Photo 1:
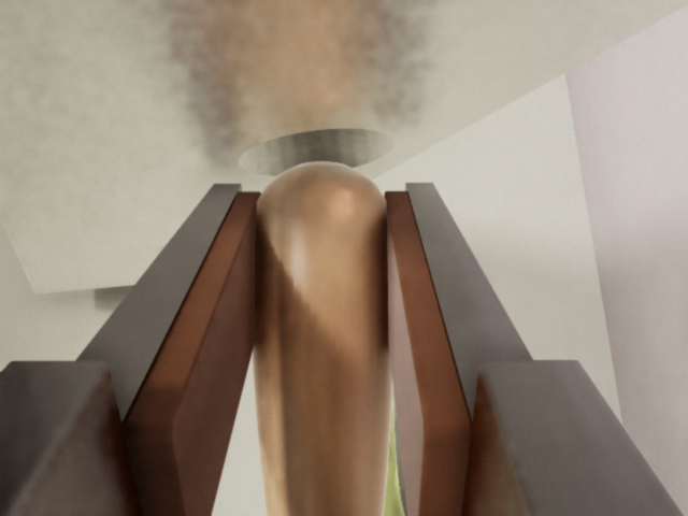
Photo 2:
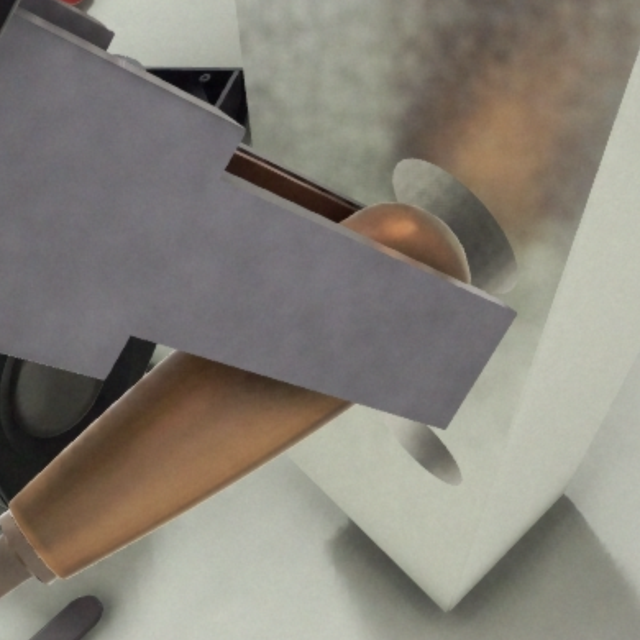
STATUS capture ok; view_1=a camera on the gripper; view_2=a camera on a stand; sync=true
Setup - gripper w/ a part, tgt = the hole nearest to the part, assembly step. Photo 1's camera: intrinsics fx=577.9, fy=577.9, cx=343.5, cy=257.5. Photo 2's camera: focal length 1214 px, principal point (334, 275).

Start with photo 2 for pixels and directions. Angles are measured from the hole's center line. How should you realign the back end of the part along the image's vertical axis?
Tilt it down
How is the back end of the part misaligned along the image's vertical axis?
Tilted up
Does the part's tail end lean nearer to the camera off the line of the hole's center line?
No
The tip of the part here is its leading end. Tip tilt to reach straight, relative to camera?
6° away from the camera.
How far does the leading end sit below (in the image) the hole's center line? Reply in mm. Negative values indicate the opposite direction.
0.6
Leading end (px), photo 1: (322, 163)
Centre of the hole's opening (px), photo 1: (317, 155)
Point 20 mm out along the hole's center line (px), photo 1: (336, 302)
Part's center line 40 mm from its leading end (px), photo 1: (322, 467)
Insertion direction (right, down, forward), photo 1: [-0.13, -0.99, 0.10]
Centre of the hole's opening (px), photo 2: (453, 227)
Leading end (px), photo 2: (450, 236)
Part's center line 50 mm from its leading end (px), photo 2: (116, 486)
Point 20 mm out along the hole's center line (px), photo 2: (337, 330)
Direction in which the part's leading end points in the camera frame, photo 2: [0.79, -0.58, 0.22]
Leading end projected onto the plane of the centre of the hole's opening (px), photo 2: (457, 230)
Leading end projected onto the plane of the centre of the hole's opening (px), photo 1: (321, 155)
